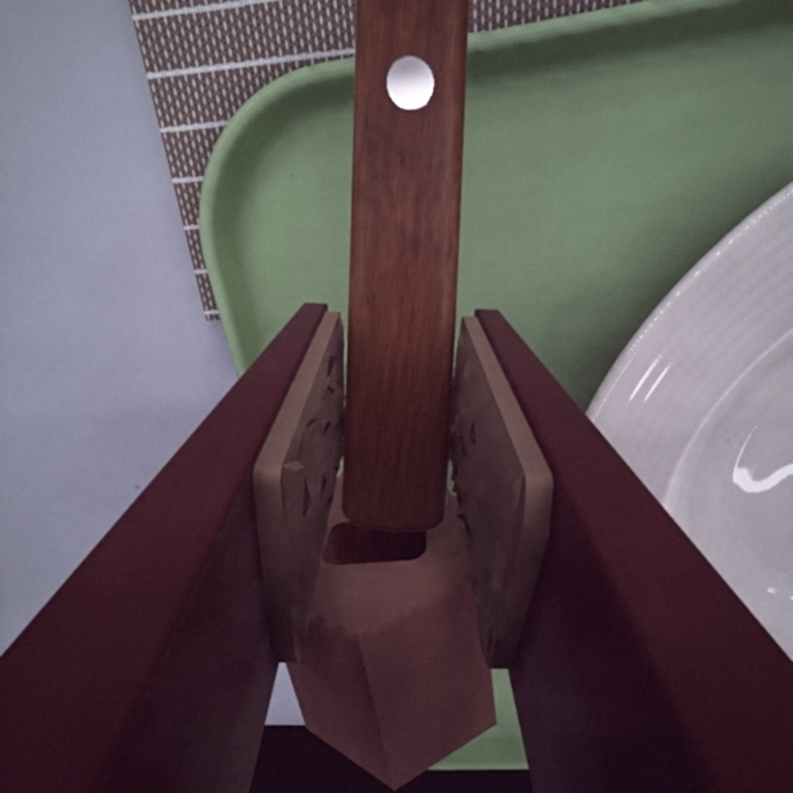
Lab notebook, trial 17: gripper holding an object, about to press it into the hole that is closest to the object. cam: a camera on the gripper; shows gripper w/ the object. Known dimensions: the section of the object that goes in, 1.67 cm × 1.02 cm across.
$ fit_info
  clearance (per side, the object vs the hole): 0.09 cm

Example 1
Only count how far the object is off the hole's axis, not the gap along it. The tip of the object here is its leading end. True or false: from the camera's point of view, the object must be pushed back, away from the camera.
True
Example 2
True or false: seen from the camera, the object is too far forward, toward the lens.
True
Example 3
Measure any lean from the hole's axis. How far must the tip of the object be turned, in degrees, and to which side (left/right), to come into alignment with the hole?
11 degrees, right
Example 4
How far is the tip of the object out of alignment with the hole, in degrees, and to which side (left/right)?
11 degrees, left
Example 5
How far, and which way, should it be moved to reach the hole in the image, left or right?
4 mm left
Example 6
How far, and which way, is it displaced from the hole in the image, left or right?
4 mm right
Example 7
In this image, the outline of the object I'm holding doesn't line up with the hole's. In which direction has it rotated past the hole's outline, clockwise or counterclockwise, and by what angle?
Counterclockwise, 4°.
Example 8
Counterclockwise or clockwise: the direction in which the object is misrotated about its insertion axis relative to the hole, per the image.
counterclockwise
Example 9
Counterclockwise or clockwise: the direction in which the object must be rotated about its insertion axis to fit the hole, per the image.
clockwise
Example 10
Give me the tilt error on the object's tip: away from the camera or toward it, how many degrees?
Toward the camera, 5°
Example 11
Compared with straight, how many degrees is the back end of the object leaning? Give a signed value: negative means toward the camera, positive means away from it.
+5°
